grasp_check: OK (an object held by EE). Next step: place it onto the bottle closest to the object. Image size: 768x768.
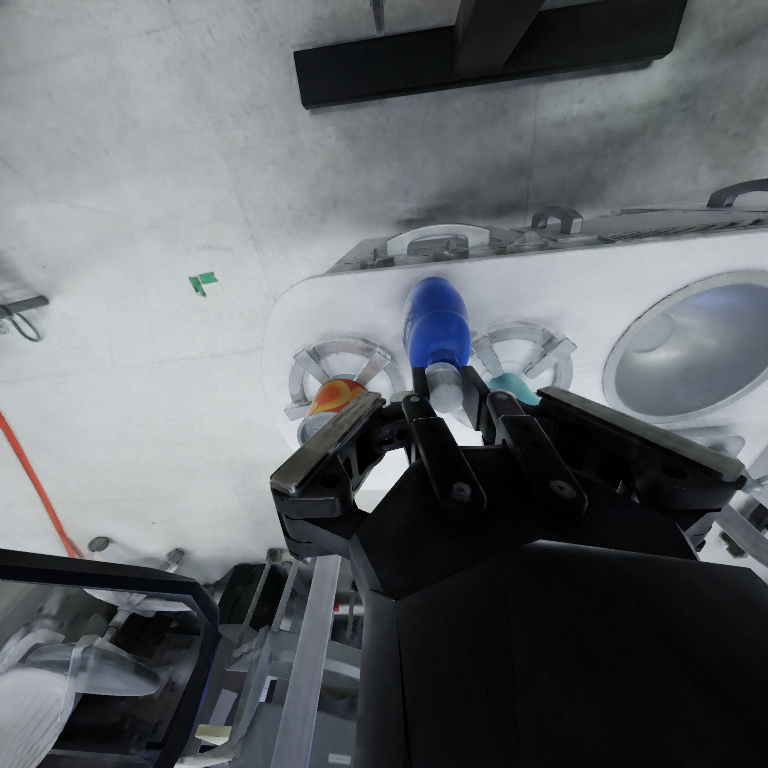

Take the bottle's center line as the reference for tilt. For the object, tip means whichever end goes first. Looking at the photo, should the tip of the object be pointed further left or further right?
It should be pointed further right.
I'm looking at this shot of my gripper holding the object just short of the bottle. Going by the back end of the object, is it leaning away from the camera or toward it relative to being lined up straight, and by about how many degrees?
Toward the camera, 5.0°
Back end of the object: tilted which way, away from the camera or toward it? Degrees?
Toward the camera, 5.0°
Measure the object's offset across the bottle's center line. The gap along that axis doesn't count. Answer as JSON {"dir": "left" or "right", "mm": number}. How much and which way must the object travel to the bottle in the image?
{"dir": "right", "mm": 4}
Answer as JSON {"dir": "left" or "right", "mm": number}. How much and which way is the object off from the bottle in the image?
{"dir": "left", "mm": 4}
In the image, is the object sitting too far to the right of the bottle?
No
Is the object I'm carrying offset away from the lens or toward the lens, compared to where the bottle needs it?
It's offset away from the lens.
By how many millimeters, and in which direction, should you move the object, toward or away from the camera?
5 mm toward the camera
